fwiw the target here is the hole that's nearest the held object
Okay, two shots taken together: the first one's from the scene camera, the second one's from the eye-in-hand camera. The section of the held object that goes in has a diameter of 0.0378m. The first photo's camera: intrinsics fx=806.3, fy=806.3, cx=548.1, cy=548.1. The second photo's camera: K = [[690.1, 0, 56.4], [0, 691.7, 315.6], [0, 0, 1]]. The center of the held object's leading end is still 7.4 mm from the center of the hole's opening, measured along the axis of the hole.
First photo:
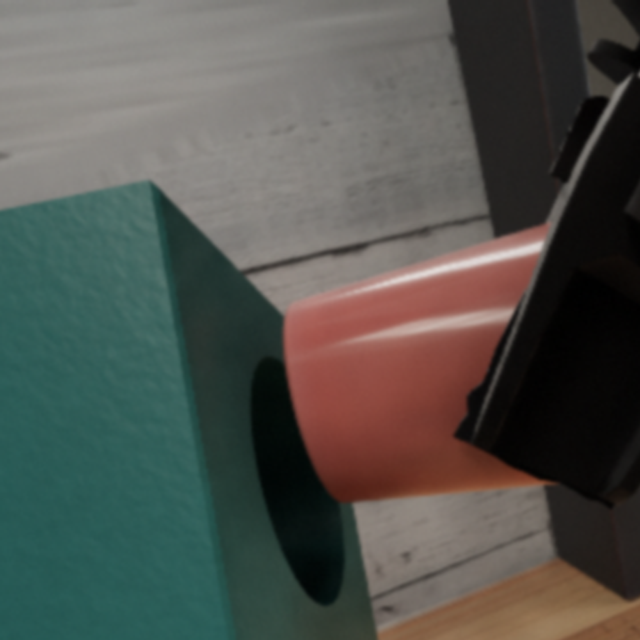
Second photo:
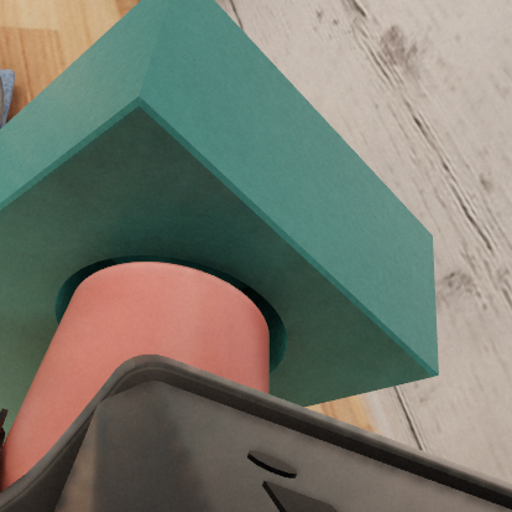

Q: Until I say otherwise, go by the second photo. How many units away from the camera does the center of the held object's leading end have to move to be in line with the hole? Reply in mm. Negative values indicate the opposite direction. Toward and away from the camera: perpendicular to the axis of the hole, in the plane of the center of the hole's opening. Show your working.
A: The second photo: leading end at [167, 324], hole at [166, 332]
The first photo: leading end at [320, 405], hole at [303, 482]
Let g be the gap along the axis, d the offset away from the second photo's camera, and s the offset to the right in the second photo
s ≈ -0.1 mm
In the second photo it looks -1.3 mm out along the axis: 0.83 g + 0.56 d = -1.3
In the first photo it looks -11.7 mm across the axis (down is positive): 0.89 d - 0.46 s = -11.7
Solving: g = 7.3 mm, d = -13.2 mm
=> 13.2
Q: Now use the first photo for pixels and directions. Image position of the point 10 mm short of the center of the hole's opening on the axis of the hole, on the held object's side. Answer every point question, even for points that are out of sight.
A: [360, 471]
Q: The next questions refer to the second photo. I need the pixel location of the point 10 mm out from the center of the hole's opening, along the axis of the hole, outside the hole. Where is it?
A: [156, 377]
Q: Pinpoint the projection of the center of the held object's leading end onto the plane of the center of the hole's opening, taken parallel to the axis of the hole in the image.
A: [174, 290]
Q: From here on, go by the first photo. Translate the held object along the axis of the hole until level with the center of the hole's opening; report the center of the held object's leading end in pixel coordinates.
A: [275, 414]
